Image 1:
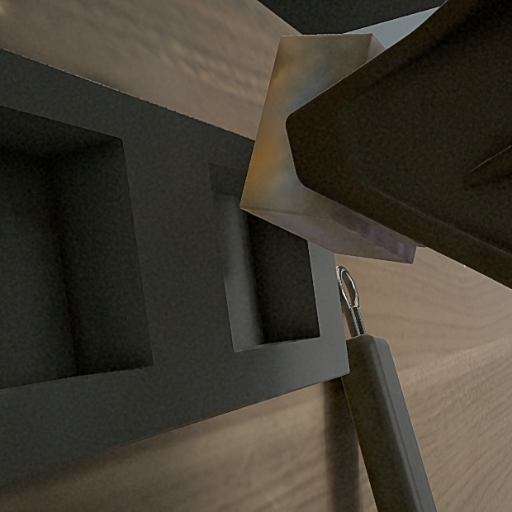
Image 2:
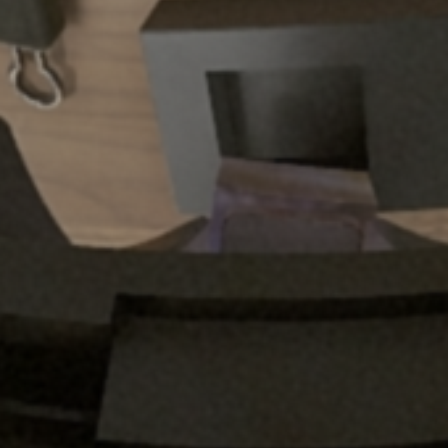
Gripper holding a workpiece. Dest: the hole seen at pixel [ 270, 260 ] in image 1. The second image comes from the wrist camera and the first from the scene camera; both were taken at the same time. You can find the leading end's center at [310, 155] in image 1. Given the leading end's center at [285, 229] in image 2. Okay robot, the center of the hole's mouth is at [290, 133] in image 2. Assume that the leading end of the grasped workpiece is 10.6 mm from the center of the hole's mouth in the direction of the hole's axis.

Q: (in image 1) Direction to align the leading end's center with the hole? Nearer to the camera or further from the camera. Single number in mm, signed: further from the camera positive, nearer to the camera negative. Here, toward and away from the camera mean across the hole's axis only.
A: -6
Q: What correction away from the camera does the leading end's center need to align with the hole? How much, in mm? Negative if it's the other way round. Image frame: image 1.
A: -6
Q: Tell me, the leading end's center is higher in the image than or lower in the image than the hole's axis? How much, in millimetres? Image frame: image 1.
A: 18 mm higher
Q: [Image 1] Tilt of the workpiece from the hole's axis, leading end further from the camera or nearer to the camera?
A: Further
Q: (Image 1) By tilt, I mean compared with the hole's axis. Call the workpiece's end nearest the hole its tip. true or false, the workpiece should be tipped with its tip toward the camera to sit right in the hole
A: true
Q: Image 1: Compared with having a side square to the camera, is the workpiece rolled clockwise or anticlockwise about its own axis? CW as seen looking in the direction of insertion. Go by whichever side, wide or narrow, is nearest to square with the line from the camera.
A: Clockwise
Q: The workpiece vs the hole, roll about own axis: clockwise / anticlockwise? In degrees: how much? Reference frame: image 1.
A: 13 degrees clockwise
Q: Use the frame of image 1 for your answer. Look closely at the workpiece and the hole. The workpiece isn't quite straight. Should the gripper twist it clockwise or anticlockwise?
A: anticlockwise
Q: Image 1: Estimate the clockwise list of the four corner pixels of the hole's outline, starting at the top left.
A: [207, 161], [300, 187], [320, 337], [233, 352]
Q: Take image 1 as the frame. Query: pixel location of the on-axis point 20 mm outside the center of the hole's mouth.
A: [363, 244]
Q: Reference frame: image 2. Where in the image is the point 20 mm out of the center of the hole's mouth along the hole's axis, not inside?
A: [279, 188]
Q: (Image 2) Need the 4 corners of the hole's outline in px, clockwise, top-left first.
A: [205, 71], [361, 64], [370, 189], [226, 193]
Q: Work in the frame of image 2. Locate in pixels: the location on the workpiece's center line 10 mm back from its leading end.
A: [285, 248]
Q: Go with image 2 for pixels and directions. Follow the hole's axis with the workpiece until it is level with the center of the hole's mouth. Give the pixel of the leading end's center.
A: [290, 200]
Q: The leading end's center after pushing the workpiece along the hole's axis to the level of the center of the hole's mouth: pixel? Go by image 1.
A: [262, 165]
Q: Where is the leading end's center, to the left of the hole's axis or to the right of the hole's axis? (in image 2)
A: Right
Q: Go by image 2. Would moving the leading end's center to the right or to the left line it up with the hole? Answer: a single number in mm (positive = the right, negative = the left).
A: -3
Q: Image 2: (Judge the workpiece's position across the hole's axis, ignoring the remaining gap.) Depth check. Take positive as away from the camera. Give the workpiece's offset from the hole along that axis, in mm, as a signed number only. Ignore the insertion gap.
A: +19
